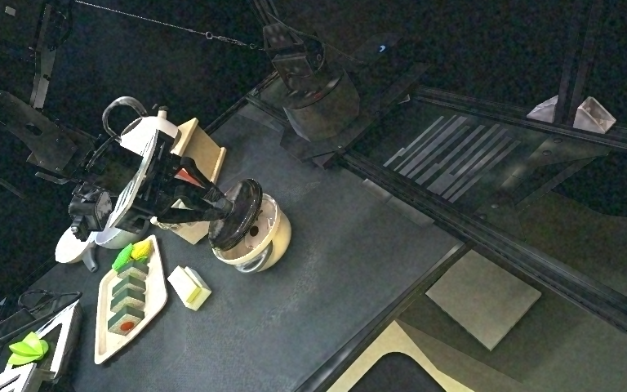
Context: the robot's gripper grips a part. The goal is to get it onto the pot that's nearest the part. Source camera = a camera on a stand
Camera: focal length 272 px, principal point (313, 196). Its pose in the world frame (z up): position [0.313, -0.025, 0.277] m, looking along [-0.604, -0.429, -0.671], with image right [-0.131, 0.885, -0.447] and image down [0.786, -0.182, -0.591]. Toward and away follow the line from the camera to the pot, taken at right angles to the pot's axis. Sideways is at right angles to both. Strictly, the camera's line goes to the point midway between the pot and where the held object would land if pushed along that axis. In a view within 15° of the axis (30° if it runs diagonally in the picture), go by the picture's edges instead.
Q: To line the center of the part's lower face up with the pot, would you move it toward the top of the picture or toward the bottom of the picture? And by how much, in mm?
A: 5 mm down
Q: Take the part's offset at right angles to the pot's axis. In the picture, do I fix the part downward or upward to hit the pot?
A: Fix it downward in the picture.
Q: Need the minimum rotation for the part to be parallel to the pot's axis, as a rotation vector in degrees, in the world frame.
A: [-13, -5, 0]
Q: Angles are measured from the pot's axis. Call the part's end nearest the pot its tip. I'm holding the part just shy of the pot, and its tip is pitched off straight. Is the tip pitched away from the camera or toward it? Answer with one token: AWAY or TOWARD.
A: TOWARD
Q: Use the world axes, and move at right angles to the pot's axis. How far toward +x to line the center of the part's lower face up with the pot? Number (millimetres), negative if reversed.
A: 10
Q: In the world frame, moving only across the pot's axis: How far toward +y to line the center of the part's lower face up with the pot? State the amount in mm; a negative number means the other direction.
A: 5
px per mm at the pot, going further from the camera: 0.4
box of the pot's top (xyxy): [212, 193, 276, 261]
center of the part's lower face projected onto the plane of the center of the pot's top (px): (242, 219)
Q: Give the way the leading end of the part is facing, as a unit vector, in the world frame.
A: [-0.09, 0.23, -0.97]
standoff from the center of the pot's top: 15 mm
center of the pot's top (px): (243, 224)
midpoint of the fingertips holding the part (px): (224, 209)
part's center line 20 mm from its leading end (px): (225, 208)
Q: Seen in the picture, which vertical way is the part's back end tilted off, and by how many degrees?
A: Down, 12.1°
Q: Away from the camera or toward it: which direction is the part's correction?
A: Toward the camera.
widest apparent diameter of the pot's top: 82 px
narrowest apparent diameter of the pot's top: 47 px
